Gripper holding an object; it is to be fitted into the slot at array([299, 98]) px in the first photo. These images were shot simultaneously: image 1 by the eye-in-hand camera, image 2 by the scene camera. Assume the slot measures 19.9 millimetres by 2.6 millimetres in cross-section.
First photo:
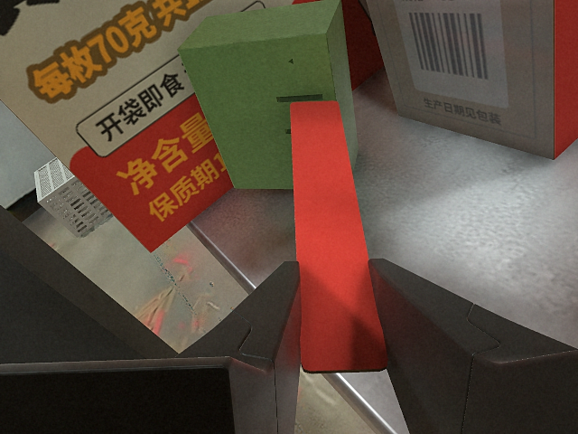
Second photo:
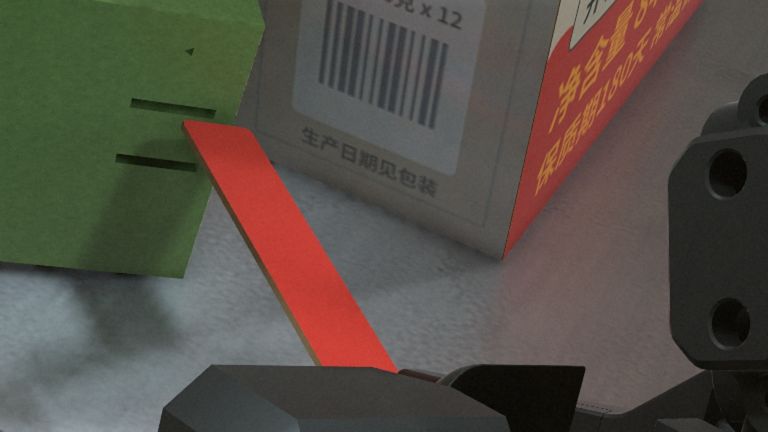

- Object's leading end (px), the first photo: (313, 103)
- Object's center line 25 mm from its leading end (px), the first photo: (318, 142)
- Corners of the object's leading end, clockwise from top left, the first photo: (290, 102), (337, 100), (337, 104), (290, 105)
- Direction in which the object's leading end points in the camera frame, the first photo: [-0.02, -0.73, 0.68]
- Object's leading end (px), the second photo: (214, 126)
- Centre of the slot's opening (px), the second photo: (173, 108)
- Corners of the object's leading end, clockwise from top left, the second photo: (181, 118), (248, 128), (245, 133), (178, 124)
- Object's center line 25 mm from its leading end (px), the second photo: (257, 199)
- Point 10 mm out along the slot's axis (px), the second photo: (178, 134)
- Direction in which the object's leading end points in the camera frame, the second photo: [-0.44, -0.67, 0.60]
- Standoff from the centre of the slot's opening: 0.77 cm
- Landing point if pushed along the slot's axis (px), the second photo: (209, 106)
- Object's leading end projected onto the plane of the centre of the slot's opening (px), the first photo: (317, 92)
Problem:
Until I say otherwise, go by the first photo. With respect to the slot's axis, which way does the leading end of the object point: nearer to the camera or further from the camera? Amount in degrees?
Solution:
6.0 degrees further
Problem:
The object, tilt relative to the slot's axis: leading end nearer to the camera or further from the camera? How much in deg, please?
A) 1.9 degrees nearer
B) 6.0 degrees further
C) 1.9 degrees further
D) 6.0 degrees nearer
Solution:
B
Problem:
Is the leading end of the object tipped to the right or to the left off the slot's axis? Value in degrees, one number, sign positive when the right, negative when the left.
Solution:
-14.2
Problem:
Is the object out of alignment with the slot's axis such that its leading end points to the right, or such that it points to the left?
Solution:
Left
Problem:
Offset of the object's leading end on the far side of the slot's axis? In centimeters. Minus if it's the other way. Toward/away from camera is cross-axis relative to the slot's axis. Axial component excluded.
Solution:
-0.58
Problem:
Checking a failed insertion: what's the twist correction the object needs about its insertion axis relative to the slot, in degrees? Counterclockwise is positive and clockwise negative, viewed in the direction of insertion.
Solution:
10.9°
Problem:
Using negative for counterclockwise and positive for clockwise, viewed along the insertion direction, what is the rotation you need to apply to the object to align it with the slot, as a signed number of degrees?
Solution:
-10.9°
